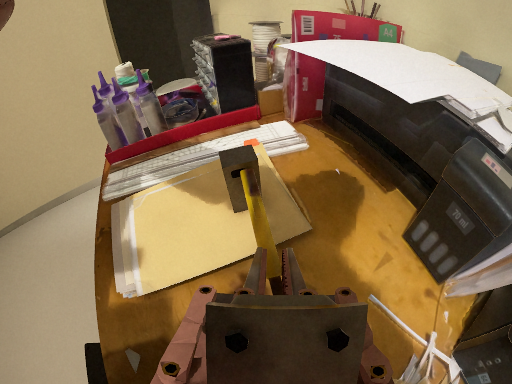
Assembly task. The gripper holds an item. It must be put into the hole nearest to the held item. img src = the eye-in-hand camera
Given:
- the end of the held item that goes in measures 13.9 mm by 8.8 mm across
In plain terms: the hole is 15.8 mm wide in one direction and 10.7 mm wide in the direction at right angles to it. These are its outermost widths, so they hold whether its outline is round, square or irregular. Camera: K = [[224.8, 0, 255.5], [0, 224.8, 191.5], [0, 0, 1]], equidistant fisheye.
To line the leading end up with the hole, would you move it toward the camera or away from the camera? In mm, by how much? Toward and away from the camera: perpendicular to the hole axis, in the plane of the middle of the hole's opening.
Away, 0.9 mm
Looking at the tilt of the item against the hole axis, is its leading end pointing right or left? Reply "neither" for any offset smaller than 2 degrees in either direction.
Right
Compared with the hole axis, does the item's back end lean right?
No
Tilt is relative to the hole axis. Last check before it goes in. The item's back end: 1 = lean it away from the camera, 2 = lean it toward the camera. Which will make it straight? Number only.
2
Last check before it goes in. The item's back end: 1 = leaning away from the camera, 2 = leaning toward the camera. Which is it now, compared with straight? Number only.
1
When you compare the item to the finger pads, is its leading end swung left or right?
Left
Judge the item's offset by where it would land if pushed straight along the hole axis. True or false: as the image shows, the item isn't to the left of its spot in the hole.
True
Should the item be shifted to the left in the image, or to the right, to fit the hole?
It should be shifted to the left.
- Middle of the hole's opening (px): (238, 173)
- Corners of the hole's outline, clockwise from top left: (230, 171), (245, 167), (246, 175), (232, 178)
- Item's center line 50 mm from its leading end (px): (257, 211)
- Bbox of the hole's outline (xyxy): [230, 167, 246, 178]
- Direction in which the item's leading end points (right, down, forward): [-0.21, -0.77, 0.61]
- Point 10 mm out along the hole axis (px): (240, 179)
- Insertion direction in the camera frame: [-0.25, -0.70, 0.67]
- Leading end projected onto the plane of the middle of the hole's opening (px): (246, 170)
